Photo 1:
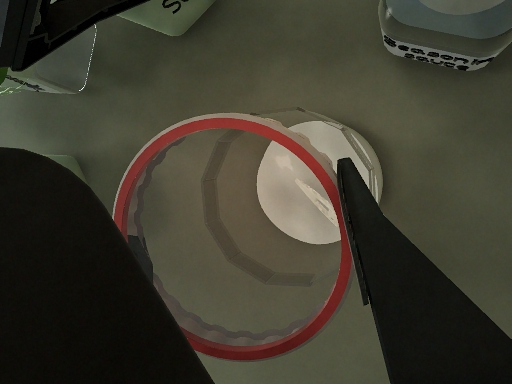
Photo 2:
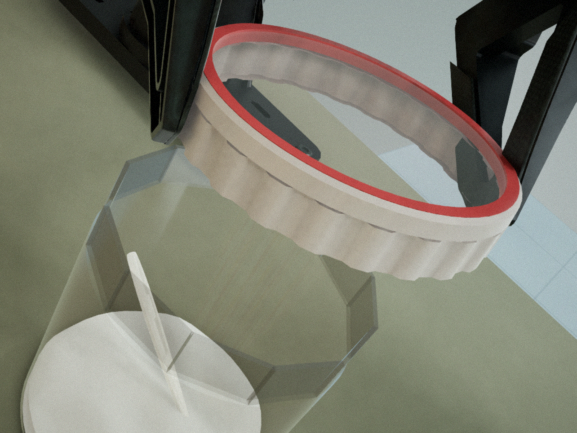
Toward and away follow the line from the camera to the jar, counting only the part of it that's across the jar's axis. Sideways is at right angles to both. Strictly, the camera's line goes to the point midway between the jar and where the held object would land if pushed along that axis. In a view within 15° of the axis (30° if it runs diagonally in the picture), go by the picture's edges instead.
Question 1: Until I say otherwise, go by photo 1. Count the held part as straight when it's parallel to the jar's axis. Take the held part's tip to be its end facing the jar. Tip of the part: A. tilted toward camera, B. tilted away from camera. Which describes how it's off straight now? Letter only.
B

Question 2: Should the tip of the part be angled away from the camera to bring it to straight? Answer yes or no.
no

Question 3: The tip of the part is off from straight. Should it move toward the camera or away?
toward

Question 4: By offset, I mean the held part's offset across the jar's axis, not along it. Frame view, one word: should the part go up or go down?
up

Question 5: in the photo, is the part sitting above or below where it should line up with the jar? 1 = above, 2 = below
2

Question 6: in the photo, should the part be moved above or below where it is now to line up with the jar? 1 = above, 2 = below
1

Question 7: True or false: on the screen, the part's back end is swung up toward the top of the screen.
False

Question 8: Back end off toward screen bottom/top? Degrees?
Toward screen bottom, 5.3°

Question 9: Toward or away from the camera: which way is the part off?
Away from the camera

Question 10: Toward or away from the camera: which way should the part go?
Toward the camera

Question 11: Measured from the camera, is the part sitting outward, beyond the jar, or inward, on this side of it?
Outward
